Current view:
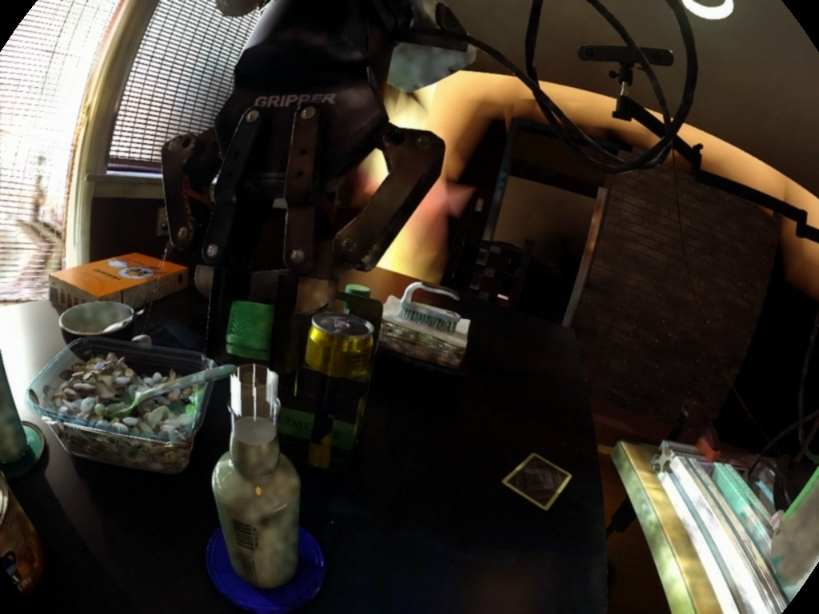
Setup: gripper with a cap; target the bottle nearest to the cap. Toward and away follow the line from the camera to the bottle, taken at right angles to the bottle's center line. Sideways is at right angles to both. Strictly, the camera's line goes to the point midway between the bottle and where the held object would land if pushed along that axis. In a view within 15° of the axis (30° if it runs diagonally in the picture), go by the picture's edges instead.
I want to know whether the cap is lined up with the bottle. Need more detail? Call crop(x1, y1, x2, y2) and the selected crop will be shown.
crop(190, 290, 310, 410)
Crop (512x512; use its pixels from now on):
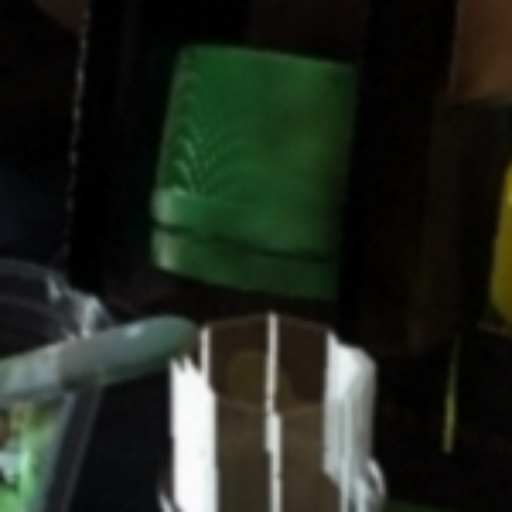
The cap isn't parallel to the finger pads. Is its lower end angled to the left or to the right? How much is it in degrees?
left, 0.1°
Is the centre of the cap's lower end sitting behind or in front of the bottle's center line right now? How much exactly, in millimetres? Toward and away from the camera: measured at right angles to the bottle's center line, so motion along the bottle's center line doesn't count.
behind, 0.5 mm
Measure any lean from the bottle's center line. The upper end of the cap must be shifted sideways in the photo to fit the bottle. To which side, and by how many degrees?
Left, 3.5°
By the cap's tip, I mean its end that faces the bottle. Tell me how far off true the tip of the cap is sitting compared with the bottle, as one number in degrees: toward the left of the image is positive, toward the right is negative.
3.5°
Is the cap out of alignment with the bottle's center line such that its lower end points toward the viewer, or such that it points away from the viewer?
toward
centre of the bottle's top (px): [274, 362]
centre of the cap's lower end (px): [273, 278]
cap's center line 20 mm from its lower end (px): [300, 74]
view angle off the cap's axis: 83.9°
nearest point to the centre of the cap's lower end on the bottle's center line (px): [278, 281]
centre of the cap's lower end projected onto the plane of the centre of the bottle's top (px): [270, 360]
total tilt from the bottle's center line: 21.2°
